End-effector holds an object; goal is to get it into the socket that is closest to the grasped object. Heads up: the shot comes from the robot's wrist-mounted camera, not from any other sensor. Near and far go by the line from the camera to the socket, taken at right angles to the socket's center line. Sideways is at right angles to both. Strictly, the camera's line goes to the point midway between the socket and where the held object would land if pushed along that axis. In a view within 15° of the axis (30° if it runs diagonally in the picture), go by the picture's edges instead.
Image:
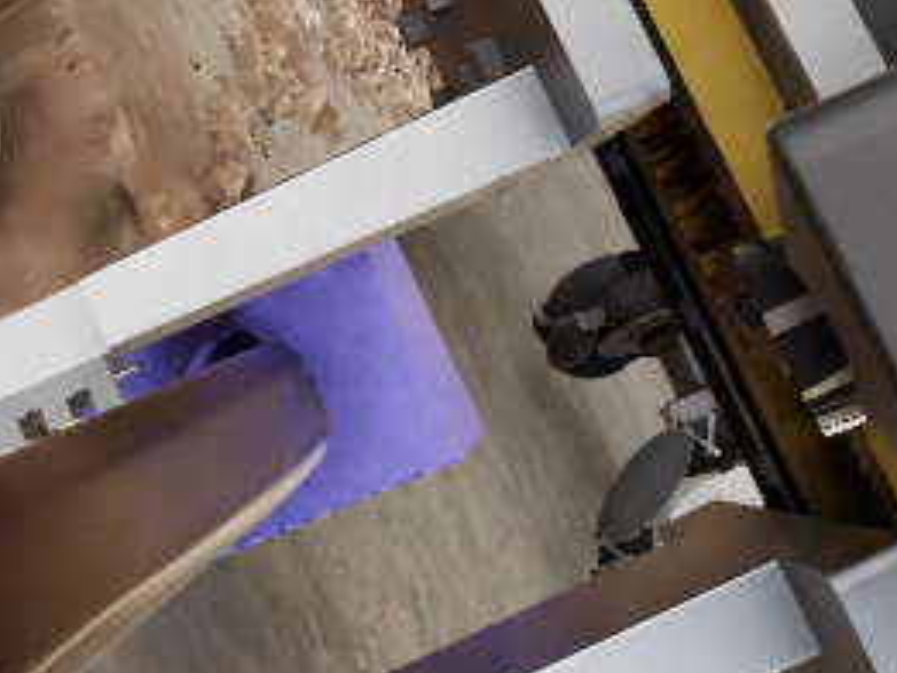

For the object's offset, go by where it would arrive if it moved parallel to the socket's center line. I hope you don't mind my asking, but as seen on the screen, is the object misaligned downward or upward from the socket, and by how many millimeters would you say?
Downward, 6.2 mm

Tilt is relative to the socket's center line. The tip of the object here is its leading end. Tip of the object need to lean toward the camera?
Yes

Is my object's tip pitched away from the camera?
Yes.
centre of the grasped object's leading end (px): x=280, y=406

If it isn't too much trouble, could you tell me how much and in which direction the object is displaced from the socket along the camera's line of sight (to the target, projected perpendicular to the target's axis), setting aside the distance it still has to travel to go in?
8.3 mm toward the camera

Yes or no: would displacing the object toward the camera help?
No

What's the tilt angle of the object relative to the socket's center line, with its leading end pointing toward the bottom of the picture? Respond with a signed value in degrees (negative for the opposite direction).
0
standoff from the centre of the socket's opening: 1.6 mm
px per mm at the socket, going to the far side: 4.0
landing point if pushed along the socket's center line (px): x=281, y=405
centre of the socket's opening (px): x=240, y=398
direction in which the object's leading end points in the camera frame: [0.24, 0.10, 0.97]
